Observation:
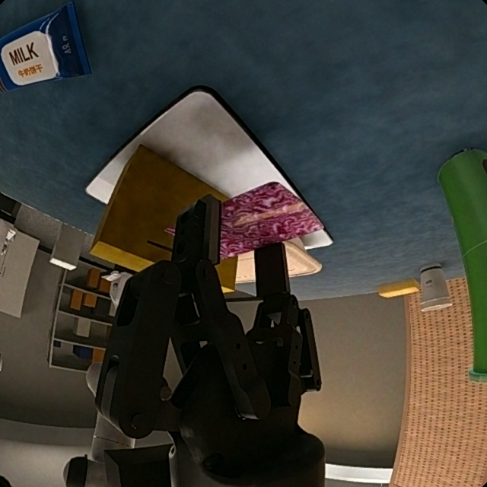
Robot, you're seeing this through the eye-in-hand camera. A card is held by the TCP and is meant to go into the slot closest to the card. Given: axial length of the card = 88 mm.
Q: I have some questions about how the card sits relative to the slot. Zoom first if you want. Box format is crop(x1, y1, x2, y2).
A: crop(90, 130, 370, 410)
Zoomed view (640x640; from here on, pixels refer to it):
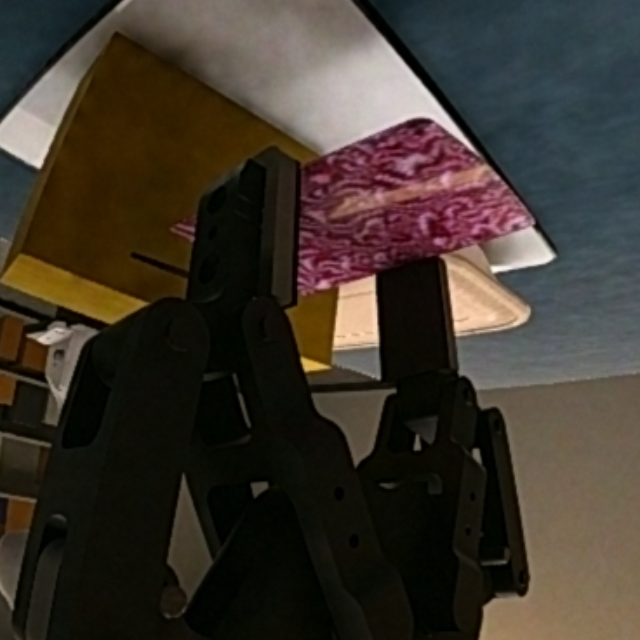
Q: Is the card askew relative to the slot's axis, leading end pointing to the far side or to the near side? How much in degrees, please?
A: Near side, 5.0°
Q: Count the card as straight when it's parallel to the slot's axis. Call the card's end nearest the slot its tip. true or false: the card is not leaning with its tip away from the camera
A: true
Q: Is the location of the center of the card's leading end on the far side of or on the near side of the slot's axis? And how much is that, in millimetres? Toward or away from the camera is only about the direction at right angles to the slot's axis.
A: Near side, 3 mm
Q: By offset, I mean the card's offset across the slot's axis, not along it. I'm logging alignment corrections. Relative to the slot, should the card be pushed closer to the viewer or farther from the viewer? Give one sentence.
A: It should be pushed farther from the viewer.
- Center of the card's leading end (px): (239, 264)
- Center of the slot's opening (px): (201, 280)
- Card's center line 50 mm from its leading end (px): (361, 218)
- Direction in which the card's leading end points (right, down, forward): [-0.77, 0.24, 0.59]
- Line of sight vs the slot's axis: 32.8°
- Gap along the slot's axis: 29 mm
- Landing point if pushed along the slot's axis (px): (195, 282)
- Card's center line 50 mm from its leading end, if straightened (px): (350, 219)
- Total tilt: 5.1°
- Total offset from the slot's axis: 3 mm
